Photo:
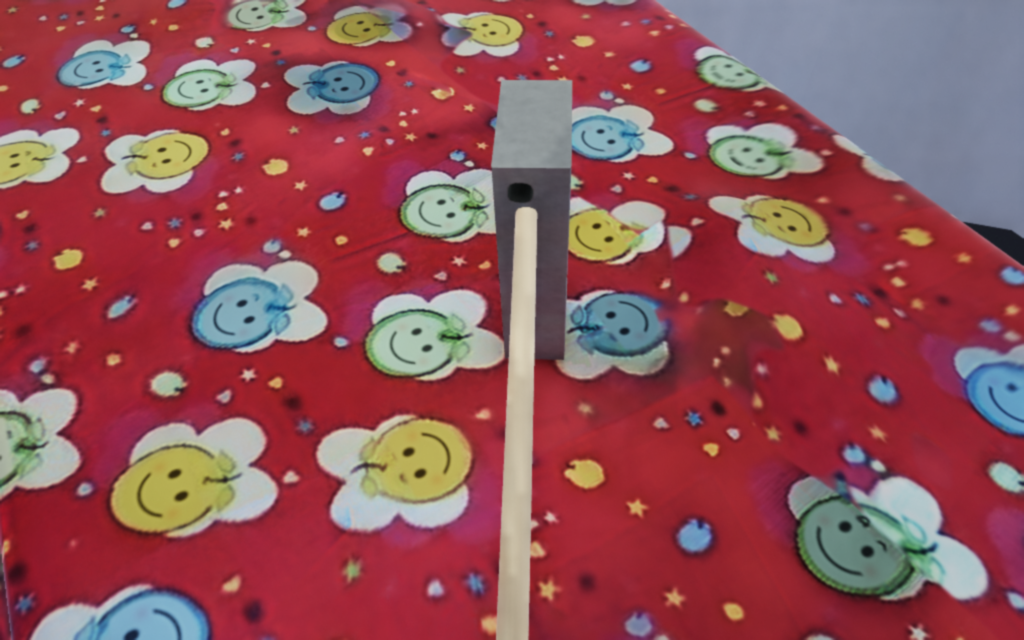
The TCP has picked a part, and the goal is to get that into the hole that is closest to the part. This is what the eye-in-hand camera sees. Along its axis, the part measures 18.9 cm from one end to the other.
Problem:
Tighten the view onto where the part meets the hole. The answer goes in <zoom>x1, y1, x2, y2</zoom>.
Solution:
<zoom>390, 50, 630, 290</zoom>
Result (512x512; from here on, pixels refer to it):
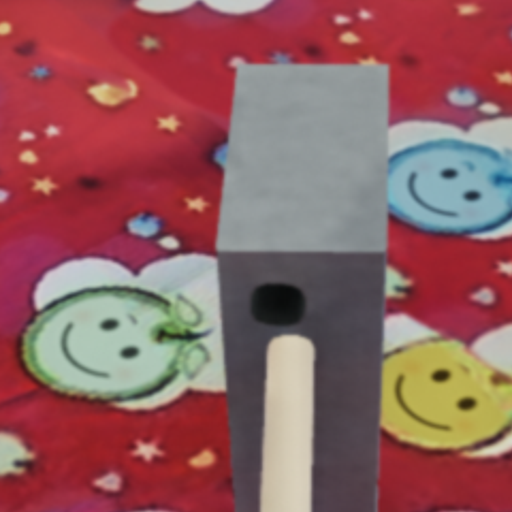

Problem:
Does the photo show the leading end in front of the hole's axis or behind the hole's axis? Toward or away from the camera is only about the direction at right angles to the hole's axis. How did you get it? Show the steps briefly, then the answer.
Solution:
Leading end at (290, 349), hole at (277, 305)
Gap along the axis ≈ 10.1 mm
Pushed straight in, it lands at (295, 284)
Its miss has a component of 21.9 px toward the viewer
Scale that way ≈ 7.23 px/mm
Offset = 21.9 / 7.23 = 3.0 mm
Final answer: In front

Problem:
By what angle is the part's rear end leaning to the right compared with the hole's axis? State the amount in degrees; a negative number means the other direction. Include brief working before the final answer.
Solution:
Leading end at (290, 349)
10 mm back along its center line: (288, 418)
If it were straight, that would be at (286, 419)
The difference has a component of 2.2 px to the right
At about 10.24 px/mm, that's 2.2 / 10.24 = 0.2 mm
Its rear end leans asin(0.2 / 10) = 1° that way, so its leading end points to the left
Final answer: 1
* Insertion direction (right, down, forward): [0.06, -0.78, 0.63]
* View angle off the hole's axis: 41°
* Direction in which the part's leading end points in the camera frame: [0.04, -0.77, 0.64]
